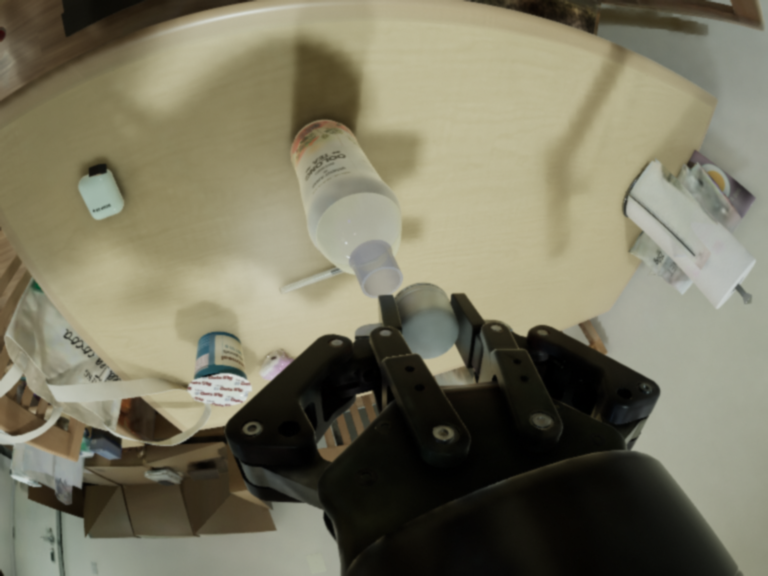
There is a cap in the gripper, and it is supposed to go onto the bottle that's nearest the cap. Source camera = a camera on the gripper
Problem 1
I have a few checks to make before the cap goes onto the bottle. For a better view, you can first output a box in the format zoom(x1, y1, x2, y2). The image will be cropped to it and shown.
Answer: zoom(330, 240, 470, 380)
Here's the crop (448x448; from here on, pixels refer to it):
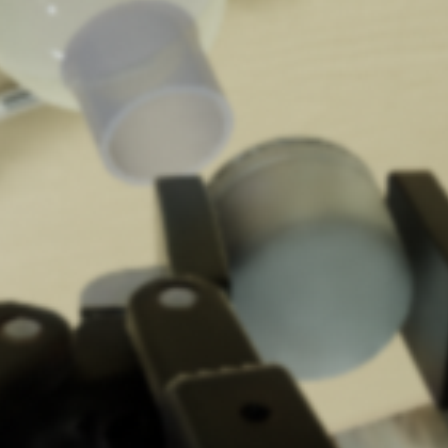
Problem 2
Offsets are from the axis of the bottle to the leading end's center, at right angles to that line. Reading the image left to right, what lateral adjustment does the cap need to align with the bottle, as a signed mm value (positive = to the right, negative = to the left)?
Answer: -12 mm
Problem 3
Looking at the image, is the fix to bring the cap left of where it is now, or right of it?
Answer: The fix is to bring it left.
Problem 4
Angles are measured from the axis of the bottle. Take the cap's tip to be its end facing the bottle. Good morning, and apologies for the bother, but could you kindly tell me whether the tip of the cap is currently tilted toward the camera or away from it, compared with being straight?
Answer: Away
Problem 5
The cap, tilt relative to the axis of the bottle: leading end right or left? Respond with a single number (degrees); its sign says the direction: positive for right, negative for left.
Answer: 5
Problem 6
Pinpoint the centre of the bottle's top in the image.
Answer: (168, 137)
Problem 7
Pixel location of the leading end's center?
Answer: (287, 221)
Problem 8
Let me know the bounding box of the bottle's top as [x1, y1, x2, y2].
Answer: [101, 85, 234, 187]
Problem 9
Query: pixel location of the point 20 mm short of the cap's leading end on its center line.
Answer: (309, 287)
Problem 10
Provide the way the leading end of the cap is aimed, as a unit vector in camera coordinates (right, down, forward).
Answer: [-0.07, -0.43, 0.90]
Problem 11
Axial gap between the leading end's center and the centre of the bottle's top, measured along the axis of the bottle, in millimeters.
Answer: 26 mm
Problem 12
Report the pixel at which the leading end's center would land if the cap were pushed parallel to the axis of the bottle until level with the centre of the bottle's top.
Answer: (231, 111)
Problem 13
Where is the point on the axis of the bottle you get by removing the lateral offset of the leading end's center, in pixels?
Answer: (218, 250)
